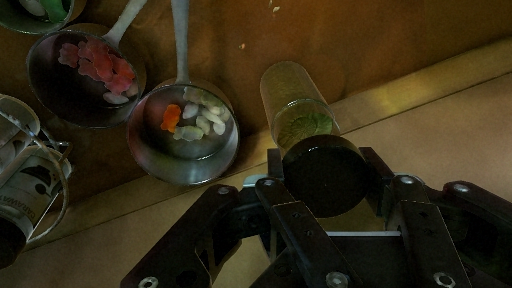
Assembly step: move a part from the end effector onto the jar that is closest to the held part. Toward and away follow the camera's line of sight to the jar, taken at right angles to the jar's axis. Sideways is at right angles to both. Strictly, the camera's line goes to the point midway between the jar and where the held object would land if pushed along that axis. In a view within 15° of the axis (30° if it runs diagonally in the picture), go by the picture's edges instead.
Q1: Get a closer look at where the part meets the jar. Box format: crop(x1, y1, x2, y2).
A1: crop(230, 40, 410, 220)
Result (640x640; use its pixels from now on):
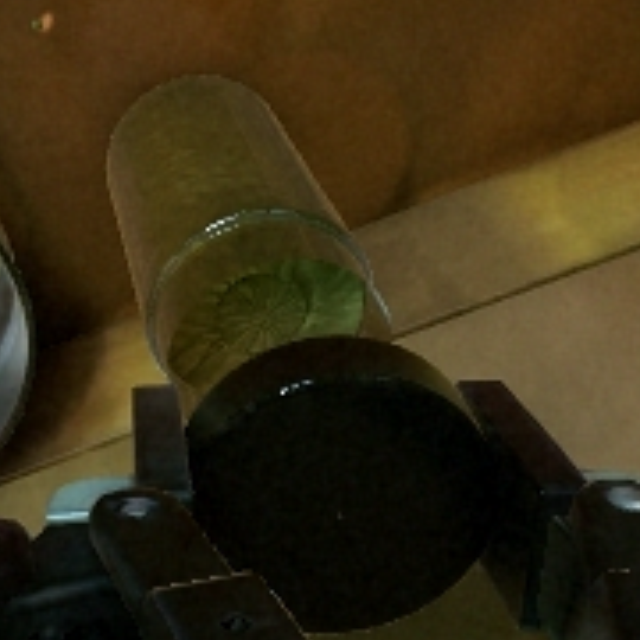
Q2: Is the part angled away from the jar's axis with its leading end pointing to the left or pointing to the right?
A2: right
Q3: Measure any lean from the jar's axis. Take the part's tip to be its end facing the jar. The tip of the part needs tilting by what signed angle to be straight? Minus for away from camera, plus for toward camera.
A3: +9°
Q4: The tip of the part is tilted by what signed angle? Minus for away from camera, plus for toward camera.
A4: -9°
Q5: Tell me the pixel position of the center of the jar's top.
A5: [262, 320]
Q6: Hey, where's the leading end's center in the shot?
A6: [324, 467]
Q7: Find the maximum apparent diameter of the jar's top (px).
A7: 204
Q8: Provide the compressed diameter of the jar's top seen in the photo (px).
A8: 166
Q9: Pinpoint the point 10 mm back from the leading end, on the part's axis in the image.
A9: [336, 506]
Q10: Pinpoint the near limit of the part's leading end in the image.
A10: [273, 346]
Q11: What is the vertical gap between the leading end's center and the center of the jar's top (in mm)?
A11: 42.5
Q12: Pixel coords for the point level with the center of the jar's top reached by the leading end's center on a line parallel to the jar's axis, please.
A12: [261, 320]
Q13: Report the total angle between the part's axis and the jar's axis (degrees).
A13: 9
